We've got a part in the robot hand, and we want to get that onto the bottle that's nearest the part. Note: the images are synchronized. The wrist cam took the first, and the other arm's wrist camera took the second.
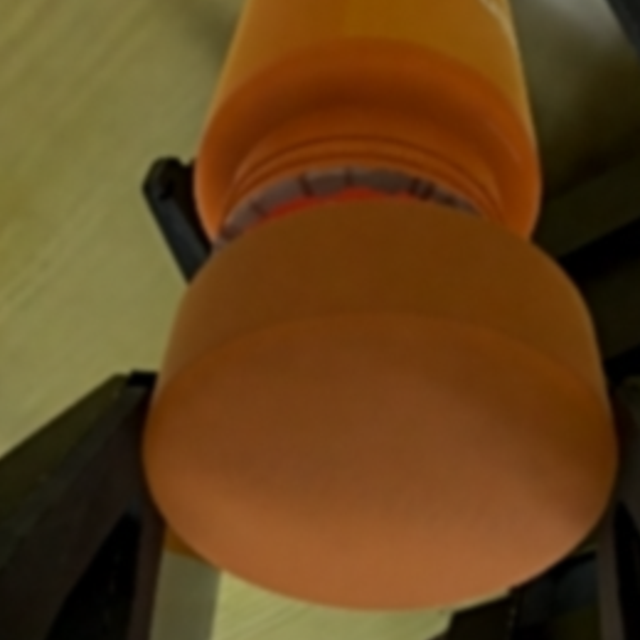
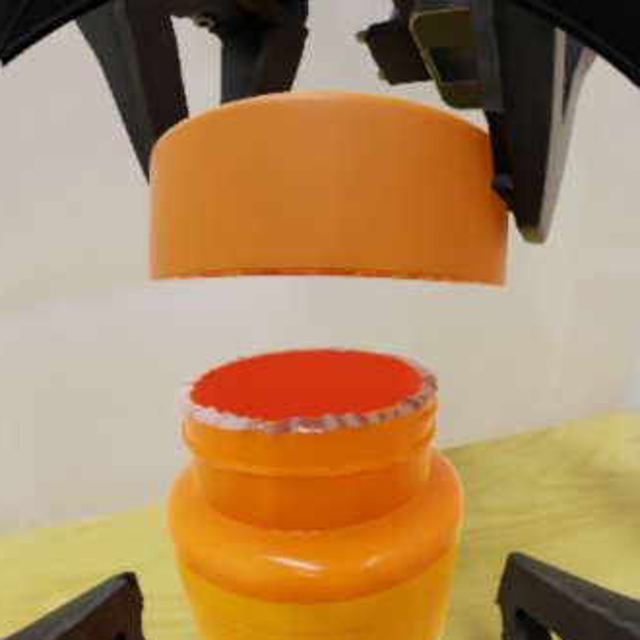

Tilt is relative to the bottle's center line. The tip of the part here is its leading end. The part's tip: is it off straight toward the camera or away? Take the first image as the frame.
Away, by 5°.
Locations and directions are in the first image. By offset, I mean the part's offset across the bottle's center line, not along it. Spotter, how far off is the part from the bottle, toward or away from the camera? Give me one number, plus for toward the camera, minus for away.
+2 mm
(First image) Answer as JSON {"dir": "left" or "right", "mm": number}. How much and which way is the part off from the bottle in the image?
{"dir": "right", "mm": 3}
